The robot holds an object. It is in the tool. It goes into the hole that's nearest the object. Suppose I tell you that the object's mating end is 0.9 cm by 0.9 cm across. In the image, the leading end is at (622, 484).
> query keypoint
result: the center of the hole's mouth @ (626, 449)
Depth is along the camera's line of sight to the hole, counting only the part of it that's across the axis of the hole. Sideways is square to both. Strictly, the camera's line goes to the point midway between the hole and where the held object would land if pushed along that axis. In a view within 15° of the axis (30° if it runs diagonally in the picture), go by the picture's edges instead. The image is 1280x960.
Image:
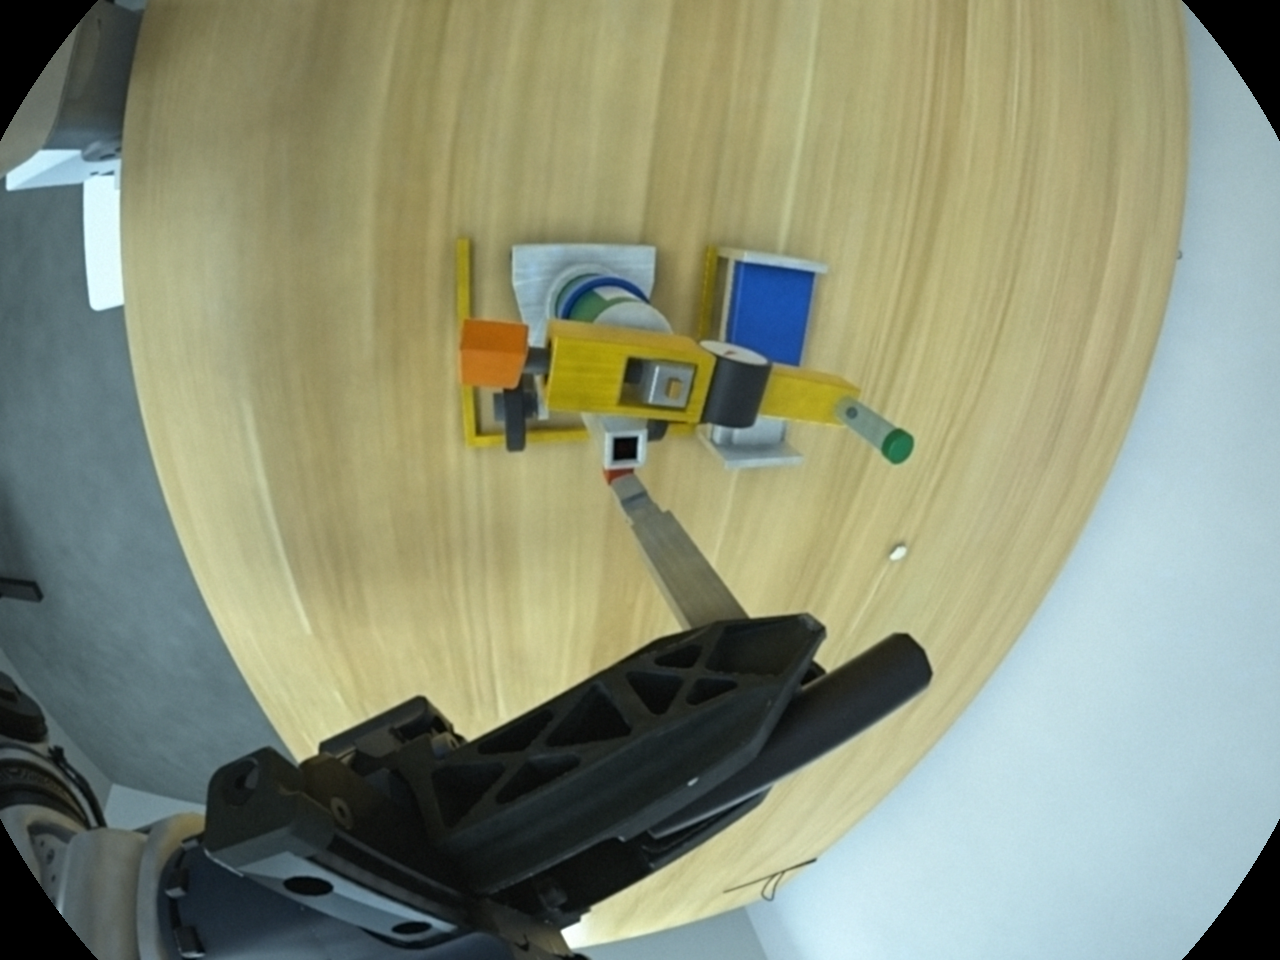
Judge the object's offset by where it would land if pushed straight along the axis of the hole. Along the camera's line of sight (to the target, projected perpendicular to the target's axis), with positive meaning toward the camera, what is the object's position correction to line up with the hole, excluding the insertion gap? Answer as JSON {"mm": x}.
{"mm": 2}
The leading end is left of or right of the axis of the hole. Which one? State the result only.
Left
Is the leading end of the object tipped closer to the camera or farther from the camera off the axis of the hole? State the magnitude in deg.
Farther, 1°
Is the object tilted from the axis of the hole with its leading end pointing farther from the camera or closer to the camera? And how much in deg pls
Farther, 1°
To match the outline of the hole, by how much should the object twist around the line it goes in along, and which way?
Clockwise, 17°.
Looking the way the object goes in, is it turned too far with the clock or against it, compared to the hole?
Against it
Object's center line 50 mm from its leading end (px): (681, 574)
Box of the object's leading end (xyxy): [609, 471, 635, 497]
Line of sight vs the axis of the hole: 30°
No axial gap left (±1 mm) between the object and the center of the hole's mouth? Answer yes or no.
No
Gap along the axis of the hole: 16 mm
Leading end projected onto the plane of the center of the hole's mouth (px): (612, 462)
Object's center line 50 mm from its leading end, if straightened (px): (670, 582)
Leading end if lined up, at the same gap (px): (638, 470)
